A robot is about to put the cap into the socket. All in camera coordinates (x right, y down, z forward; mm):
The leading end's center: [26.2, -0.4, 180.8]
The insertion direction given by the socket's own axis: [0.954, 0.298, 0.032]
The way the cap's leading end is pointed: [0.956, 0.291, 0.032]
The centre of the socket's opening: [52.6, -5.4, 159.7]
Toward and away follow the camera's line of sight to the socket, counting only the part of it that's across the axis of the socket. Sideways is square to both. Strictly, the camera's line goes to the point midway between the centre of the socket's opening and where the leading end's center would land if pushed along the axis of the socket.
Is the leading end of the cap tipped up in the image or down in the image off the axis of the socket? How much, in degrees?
0 degrees

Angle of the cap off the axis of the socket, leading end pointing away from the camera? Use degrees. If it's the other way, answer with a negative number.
0

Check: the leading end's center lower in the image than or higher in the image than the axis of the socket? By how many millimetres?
lower, 14.5 mm

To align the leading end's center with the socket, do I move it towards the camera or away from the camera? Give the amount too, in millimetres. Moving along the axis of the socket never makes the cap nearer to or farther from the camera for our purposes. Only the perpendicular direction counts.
towards, 20.6 mm
